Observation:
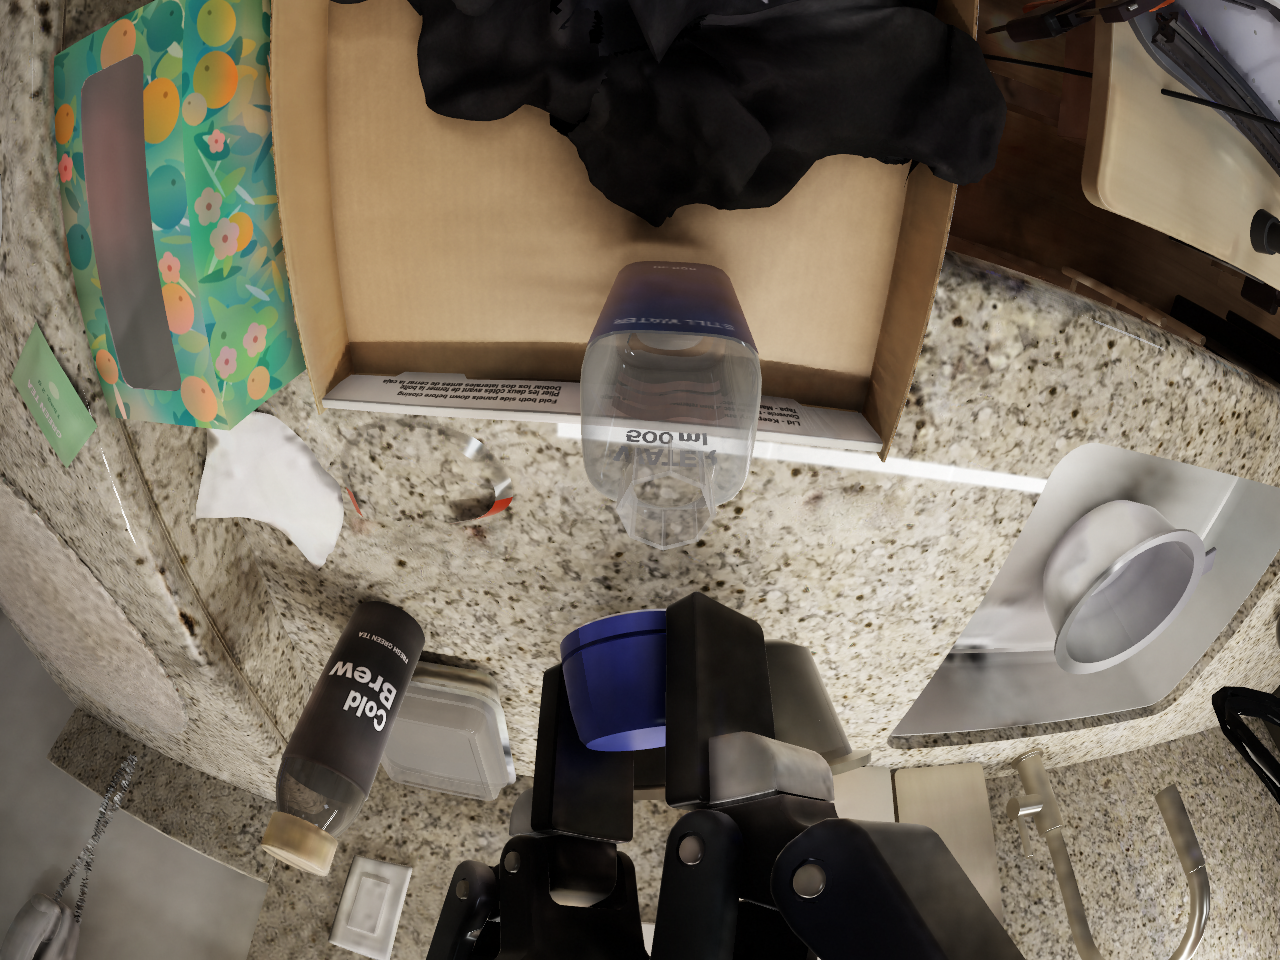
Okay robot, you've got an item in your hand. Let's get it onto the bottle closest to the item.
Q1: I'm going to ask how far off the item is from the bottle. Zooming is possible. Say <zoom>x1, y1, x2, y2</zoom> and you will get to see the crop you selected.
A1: <zoom>370, 330, 820, 780</zoom>
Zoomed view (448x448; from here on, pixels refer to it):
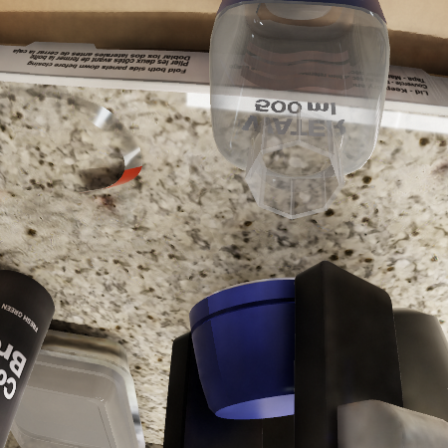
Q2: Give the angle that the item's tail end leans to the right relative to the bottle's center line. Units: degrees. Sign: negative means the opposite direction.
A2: +11
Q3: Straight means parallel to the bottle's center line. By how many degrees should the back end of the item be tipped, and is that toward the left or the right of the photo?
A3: 11°, toward the left.
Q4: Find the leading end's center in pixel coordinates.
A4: [264, 305]
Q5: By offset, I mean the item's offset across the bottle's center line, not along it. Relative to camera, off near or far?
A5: Far
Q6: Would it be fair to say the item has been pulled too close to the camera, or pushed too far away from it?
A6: pushed
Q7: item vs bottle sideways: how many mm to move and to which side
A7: 5.6 mm, right
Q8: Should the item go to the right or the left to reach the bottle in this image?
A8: The right
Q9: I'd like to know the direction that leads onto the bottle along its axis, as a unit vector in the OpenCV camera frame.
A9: [0.05, -0.56, 0.83]
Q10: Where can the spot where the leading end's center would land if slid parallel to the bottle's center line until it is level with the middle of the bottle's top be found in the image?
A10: [273, 183]
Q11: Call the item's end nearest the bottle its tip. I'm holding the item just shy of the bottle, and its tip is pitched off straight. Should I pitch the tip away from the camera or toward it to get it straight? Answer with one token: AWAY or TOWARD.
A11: AWAY
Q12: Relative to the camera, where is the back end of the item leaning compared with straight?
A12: Away from the camera
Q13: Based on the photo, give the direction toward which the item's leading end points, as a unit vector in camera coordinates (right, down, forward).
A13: [-0.13, -0.81, 0.58]
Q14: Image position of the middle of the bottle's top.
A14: [295, 181]
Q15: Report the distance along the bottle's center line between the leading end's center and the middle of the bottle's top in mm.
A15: 41.5 mm
